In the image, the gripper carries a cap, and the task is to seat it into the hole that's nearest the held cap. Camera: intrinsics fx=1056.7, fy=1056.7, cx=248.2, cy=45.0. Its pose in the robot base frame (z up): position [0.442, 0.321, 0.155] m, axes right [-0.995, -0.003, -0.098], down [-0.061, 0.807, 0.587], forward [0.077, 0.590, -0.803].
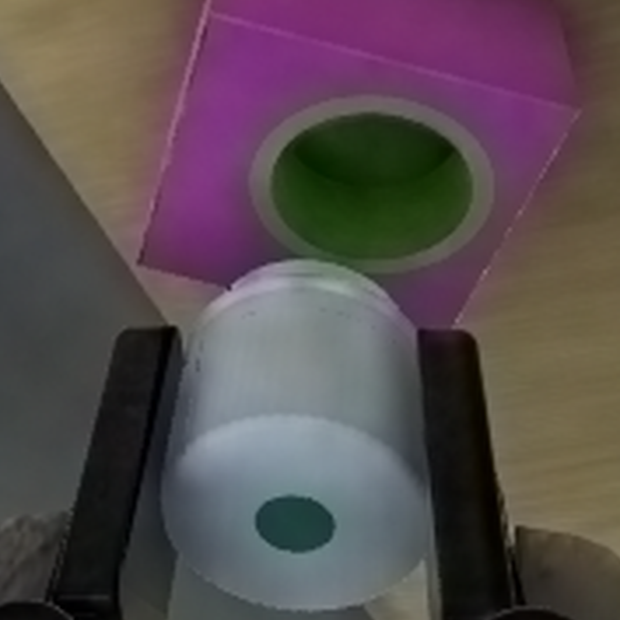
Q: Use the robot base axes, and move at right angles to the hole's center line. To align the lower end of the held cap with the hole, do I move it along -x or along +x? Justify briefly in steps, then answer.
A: Move right ≈ 8.1 mm, along [-1.00, -0.03, 0.00]
Move to the far side ≈ 4.1 mm, along [-0.03, 1.00, 0.00]
x: 8.1 × -1.0 + 4.1 × -0.03 = -8.2 mm
Answer: -x
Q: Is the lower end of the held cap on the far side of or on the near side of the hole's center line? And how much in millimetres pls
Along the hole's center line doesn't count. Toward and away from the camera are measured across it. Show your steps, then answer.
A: Leading end at [308, 337], hole at [370, 190]
Gap along the axis ≈ 32.4 mm
Pushed straight in, it lands at [319, 168]
Its miss has a component of 19.5 px to the near side
Scale that way ≈ 4.71 px/mm
Offset = 19.5 / 4.71 = 4.1 mm
Answer: near side, 4.1 mm
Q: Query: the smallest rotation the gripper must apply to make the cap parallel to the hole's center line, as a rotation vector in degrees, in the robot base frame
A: [-10, 0, 0]
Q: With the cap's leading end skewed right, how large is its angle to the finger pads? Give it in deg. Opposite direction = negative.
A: 1
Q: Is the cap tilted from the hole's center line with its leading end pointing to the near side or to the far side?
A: far side
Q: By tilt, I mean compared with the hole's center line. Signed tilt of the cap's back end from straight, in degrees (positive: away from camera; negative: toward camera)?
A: -10°
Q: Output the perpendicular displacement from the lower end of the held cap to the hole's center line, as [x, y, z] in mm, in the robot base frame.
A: [-8.2, 3.9, 0.0]
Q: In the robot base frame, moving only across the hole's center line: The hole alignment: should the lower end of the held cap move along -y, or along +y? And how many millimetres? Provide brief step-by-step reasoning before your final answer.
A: Move right ≈ 8.1 mm, along [-1.00, -0.03, 0.00]
Move to the far side ≈ 4.1 mm, along [-0.03, 1.00, 0.00]
y: 8.1 × -0.03 + 4.1 × 1.0 = 3.9 mm
Answer: +y, 3.9 mm
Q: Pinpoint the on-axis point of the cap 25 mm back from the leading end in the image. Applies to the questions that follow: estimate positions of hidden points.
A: [296, 495]
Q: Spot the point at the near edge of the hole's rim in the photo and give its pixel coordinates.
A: [374, 113]
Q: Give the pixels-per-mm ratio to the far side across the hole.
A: 4.6
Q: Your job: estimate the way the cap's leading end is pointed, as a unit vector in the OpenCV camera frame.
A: [0.10, -0.45, 0.89]
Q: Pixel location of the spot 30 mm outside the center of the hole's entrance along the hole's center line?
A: [369, 346]
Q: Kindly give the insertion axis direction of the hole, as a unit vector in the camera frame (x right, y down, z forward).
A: [0.10, -0.59, 0.80]
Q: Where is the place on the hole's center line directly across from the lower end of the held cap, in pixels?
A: [369, 361]
